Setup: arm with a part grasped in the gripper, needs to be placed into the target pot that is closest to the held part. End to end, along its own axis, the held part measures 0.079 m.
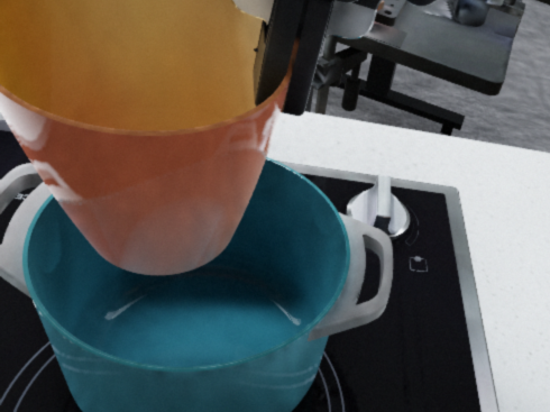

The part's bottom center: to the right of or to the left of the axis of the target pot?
left
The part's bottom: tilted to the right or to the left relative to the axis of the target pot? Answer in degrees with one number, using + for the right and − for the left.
1
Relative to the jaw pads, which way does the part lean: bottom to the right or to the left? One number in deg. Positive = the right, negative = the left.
7
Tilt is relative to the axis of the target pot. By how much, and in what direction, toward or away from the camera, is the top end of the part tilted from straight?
4° toward the camera
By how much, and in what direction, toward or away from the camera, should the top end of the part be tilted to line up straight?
4° away from the camera
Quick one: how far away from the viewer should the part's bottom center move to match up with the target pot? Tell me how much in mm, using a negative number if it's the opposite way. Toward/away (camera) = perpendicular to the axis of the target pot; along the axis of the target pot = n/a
-5.0
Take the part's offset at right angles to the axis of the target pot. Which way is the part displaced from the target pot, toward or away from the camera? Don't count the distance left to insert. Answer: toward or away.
away
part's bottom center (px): (164, 221)
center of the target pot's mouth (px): (201, 238)
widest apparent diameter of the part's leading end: 149 px
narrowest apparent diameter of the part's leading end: 103 px
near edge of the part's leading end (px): (165, 277)
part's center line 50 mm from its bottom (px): (153, 118)
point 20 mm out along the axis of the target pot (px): (201, 200)
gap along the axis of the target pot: 4.3 mm
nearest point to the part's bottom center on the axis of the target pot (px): (201, 230)
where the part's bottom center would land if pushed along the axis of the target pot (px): (165, 229)
